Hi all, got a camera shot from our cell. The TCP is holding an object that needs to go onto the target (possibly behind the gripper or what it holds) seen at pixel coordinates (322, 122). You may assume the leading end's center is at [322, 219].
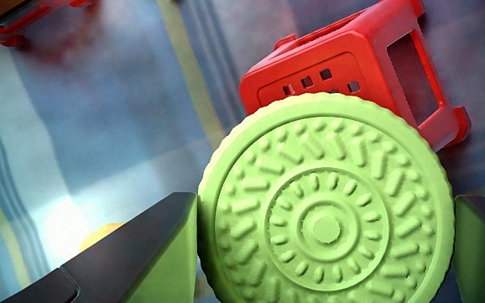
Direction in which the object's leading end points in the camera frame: [0.00, -0.10, 0.99]
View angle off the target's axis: 20 deg
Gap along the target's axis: 11.1 mm
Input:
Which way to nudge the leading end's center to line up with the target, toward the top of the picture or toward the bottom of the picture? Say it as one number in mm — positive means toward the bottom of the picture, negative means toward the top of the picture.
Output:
-14.9
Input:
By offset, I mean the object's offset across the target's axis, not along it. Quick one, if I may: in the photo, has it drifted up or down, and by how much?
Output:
Down, 14.9 mm
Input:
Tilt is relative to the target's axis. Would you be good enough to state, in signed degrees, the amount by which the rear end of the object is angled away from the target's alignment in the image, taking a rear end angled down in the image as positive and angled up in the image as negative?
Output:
-8°
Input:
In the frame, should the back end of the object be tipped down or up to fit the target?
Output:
down
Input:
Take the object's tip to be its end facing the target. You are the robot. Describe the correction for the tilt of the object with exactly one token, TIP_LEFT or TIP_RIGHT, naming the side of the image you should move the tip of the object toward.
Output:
TIP_RIGHT
